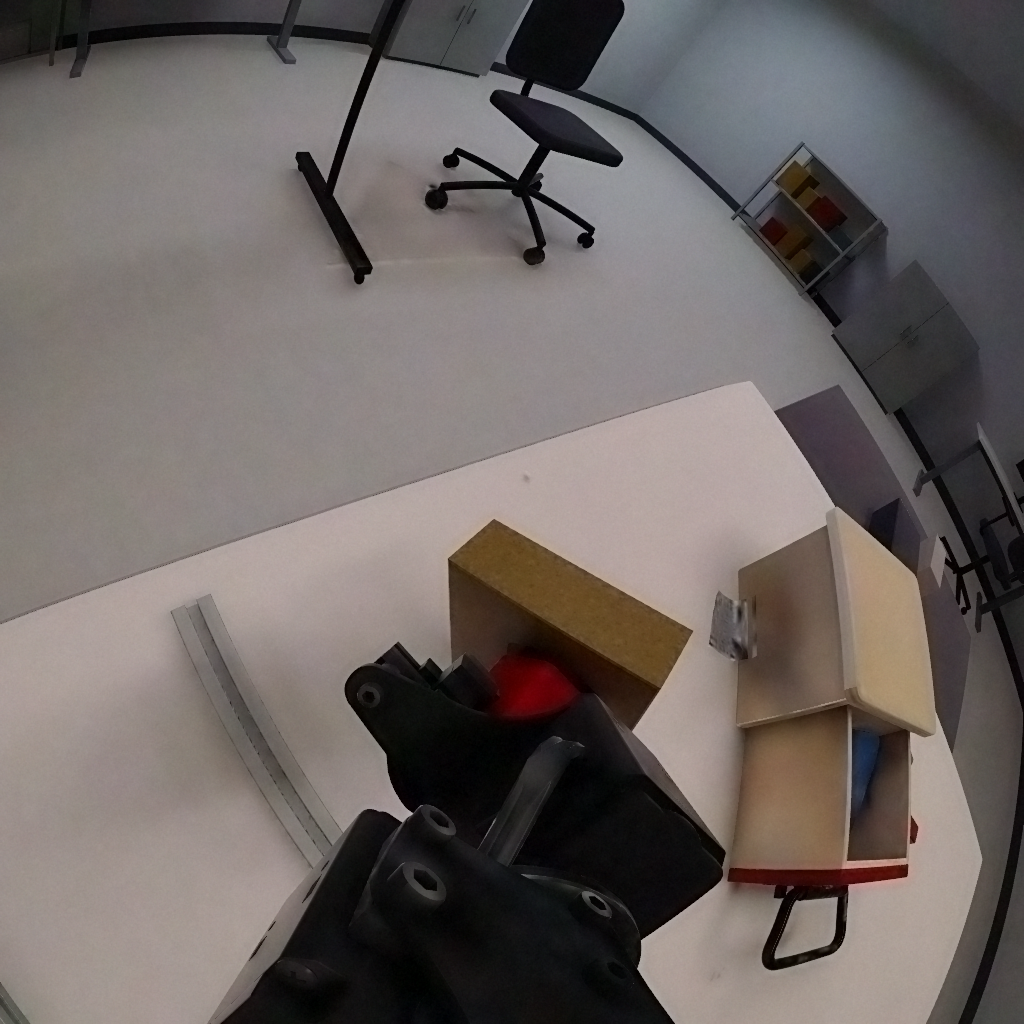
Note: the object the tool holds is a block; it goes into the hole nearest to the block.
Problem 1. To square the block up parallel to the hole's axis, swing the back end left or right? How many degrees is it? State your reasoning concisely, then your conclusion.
Leading end at [543, 693]
10 mm back along its center line: [528, 711]
If it were straight, that would be at [528, 712]
The difference has a component of 0.4 px right
At about 2.74 px/mm, that's 0.4 / 2.74 = 0.1 mm
Its back end leans asin(0.1 / 10) = 1° that way, so its leading end points left
Answer: left, 1°

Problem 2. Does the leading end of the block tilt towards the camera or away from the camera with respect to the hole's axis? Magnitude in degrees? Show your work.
If it were straight, the block would be seen about 64° from end-on
It's seen about 59° from end-on
Its back end leans 64 - 59 = 5° towards the camera, so its leading end points away from the camera
Answer: away, 5°

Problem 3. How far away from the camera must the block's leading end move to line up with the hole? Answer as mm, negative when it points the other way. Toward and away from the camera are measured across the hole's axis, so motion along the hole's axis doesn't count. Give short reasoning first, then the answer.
Leading end at [543, 693], hole at [549, 685]
Gap along the axis ≈ 5.7 mm
Pushed straight in, it lands at [551, 682]
Its miss has a component of 3.8 px towards the camera
Scale that way ≈ 1.2 px/mm
Offset = 3.8 / 1.2 = 3.2 mm
Answer: 3.2
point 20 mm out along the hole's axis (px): [518, 723]
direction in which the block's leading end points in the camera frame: [0.56, -0.47, 0.68]
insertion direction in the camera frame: [0.59, -0.52, 0.62]
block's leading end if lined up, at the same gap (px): [541, 696]
